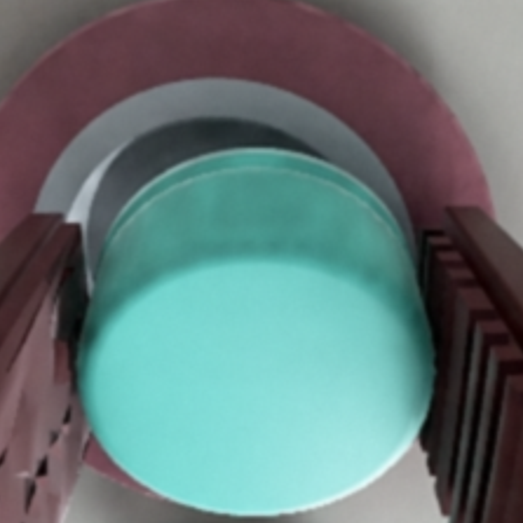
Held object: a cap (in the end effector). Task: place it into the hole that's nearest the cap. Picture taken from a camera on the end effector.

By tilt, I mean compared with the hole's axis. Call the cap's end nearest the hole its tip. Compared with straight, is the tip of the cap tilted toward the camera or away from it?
The tip is tilted 10.8° toward the camera.
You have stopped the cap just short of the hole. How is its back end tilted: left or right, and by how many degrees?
Right, 8.6°
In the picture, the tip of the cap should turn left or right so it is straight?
right
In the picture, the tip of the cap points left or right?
left
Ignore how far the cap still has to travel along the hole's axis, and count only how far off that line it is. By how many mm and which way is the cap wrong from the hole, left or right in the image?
4.4 mm right
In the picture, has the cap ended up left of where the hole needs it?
No
